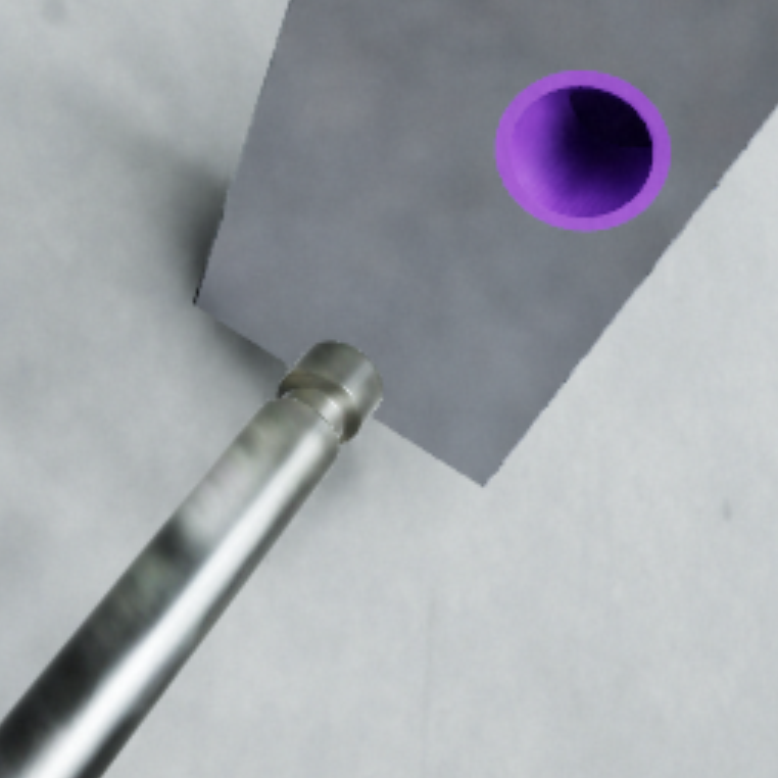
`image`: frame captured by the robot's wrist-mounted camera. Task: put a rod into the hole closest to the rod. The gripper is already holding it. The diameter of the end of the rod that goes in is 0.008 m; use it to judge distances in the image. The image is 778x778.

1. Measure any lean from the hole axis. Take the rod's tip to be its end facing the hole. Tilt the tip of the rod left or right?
Right
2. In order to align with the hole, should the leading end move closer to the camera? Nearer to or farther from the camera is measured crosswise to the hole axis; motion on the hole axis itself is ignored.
yes
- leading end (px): [343, 376]
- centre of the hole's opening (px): [578, 154]
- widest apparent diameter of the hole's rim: 144 px
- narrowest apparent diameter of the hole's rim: 131 px
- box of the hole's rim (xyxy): [510, 86, 653, 217]
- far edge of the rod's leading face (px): [323, 400]
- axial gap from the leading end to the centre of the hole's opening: 19 mm
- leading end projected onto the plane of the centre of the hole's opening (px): [438, 263]
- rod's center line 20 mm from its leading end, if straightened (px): [222, 517]
